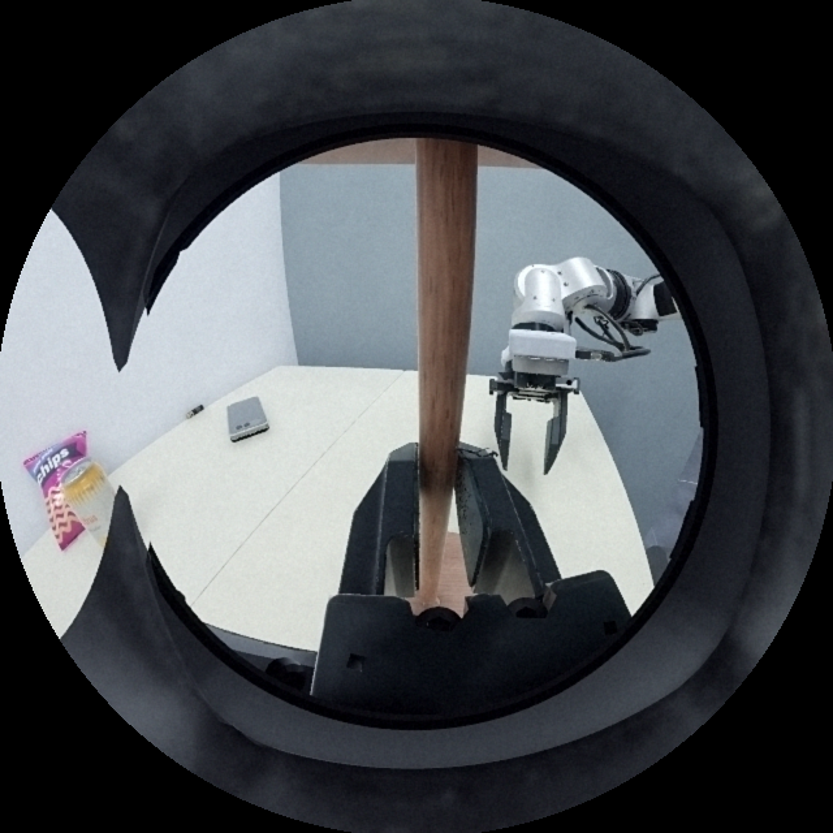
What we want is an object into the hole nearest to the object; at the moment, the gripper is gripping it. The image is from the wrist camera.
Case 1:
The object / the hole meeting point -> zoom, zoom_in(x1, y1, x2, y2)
zoom_in(340, 530, 480, 670)
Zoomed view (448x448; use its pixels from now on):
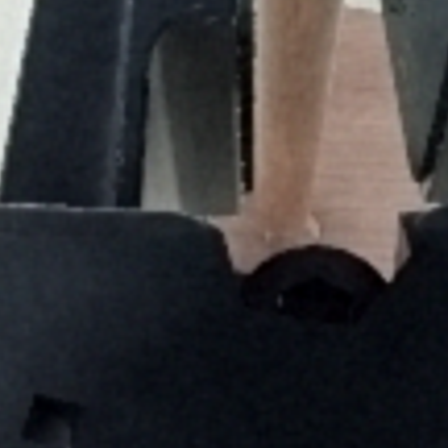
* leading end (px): x=283, y=213
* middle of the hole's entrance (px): x=291, y=229
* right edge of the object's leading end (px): x=309, y=213
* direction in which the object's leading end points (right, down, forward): [0.01, 0.78, 0.62]
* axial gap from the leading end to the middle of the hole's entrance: 4.0 mm
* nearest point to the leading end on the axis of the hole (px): x=291, y=222
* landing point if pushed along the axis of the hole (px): x=283, y=220
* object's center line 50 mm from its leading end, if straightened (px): x=280, y=100

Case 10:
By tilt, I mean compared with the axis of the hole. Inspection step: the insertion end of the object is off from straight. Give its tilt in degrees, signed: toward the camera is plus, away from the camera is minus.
-11°

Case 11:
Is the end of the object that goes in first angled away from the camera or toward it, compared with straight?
away

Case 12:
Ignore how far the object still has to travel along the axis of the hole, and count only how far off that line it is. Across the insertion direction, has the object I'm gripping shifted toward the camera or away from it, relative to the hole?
It has shifted away from the camera.

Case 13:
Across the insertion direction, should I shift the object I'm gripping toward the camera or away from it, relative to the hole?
I should shift it toward the camera.

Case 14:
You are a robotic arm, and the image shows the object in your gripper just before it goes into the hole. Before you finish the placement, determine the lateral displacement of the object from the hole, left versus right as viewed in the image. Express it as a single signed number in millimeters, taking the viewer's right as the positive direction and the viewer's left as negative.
-2.0 mm

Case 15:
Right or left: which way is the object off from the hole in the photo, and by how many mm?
Left, 2.0 mm

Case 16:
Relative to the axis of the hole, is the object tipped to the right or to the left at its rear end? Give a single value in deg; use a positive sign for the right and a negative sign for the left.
+2

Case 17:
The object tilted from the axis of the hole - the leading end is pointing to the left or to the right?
left
